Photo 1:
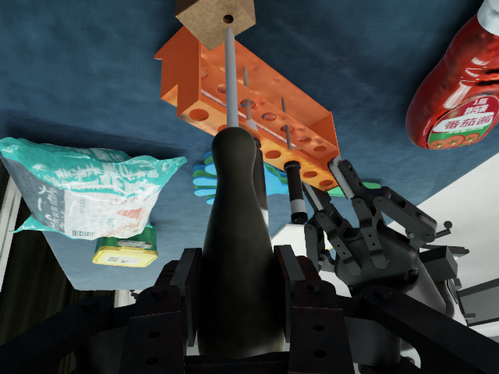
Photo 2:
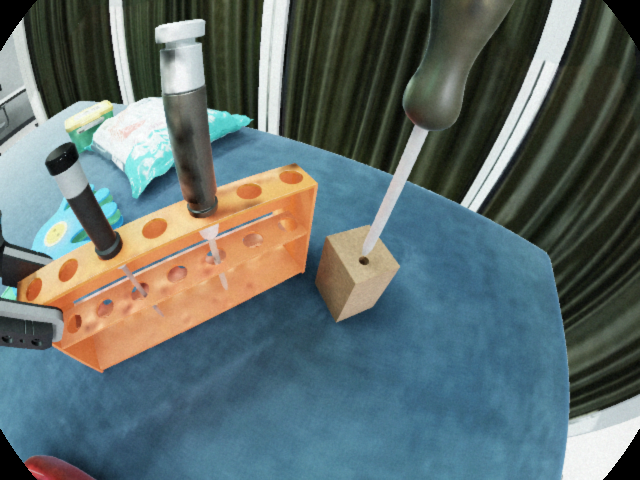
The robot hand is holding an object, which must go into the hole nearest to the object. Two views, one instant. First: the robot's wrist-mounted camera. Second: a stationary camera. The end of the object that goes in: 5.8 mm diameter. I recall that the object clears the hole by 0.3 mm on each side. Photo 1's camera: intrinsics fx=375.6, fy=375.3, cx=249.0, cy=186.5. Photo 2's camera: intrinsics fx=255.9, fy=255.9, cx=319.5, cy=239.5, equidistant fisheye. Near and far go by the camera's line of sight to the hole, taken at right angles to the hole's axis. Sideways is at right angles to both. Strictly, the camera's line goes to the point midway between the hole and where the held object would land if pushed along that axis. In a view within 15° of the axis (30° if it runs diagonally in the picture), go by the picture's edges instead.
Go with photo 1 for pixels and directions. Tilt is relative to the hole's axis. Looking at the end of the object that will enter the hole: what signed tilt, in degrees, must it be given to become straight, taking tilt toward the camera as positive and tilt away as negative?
2°

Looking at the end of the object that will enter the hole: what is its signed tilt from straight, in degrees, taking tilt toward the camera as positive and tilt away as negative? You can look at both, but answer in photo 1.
-2°

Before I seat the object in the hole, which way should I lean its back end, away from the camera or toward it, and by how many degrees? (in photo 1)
Away from the camera, by 2 degrees.

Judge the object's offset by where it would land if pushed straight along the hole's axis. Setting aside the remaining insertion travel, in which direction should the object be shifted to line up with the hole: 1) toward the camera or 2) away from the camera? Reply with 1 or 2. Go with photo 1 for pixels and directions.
1
